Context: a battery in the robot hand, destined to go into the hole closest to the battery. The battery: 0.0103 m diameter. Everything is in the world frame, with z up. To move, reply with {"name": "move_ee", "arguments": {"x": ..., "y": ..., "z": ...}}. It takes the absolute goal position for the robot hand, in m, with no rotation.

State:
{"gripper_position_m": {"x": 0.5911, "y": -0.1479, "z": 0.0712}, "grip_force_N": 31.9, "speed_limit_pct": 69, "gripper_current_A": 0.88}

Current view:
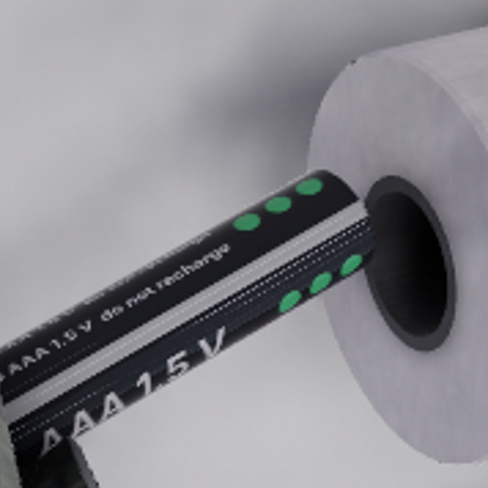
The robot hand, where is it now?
{"x": 0.5911, "y": -0.1479, "z": 0.0712}
